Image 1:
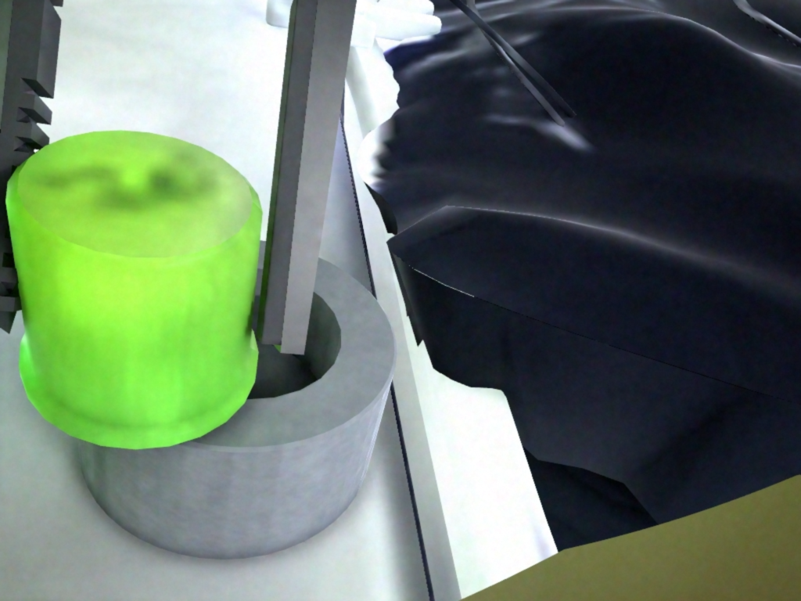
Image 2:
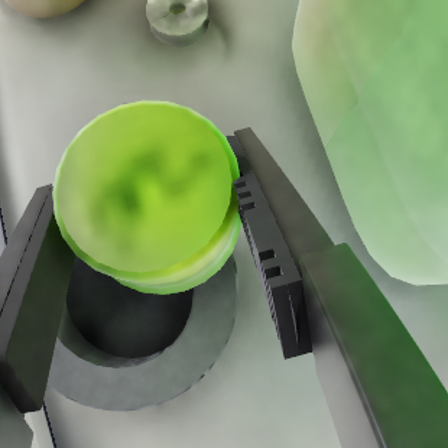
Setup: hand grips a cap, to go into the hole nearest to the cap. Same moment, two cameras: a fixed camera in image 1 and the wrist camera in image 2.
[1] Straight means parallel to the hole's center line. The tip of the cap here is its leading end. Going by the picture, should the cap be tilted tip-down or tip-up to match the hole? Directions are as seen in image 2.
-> tip-up
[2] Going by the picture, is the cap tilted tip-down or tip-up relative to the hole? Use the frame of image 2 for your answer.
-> tip-down
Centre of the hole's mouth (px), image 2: (114, 290)
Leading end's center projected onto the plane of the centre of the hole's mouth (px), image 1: (144, 375)
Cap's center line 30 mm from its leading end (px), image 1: (151, 215)
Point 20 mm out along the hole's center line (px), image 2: (94, 290)
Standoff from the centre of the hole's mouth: 3.5 mm
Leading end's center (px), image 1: (144, 360)
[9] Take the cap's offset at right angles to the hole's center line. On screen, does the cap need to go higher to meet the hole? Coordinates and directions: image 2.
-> No
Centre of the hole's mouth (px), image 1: (242, 326)
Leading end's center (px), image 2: (162, 215)
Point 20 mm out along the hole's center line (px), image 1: (251, 238)
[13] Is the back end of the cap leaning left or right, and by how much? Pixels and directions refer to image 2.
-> Left, 3°
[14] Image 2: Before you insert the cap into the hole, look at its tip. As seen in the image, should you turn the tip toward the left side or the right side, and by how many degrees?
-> The left side, 3 degrees
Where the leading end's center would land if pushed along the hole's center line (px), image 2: (164, 217)
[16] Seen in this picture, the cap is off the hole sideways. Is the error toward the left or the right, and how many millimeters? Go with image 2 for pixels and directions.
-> Toward the right, 12.0 mm
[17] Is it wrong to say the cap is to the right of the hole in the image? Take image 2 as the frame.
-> No
